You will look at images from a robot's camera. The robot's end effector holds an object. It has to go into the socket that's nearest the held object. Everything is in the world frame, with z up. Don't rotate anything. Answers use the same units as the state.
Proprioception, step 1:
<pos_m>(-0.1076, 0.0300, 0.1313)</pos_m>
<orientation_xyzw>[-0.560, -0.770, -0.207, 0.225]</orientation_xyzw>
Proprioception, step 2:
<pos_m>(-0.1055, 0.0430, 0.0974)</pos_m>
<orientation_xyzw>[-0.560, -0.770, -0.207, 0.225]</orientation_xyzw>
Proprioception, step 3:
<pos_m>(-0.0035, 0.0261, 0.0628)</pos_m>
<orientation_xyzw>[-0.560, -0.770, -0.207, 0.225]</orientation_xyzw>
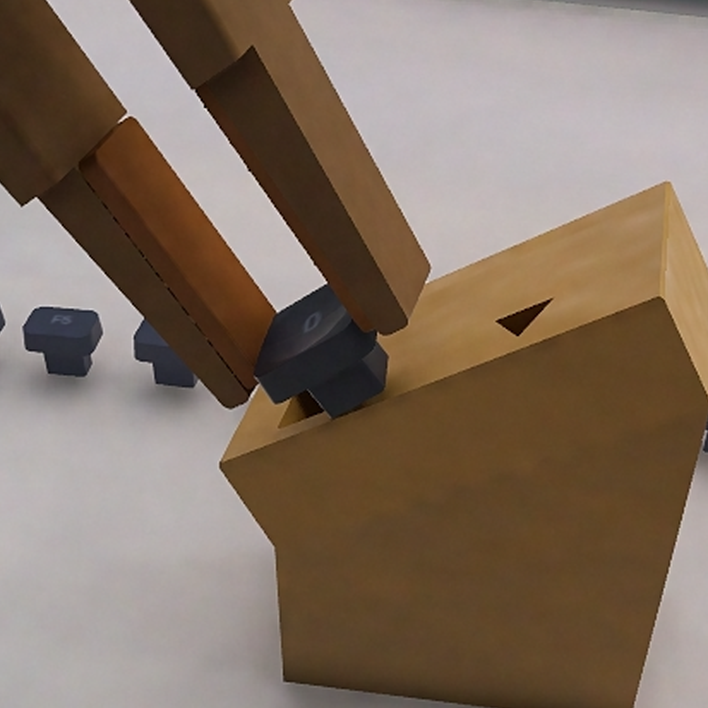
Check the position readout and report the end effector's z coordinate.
0.0628 m
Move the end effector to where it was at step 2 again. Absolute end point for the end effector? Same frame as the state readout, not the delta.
(-0.1055, 0.0430, 0.0974)
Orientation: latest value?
[-0.560, -0.770, -0.207, 0.225]
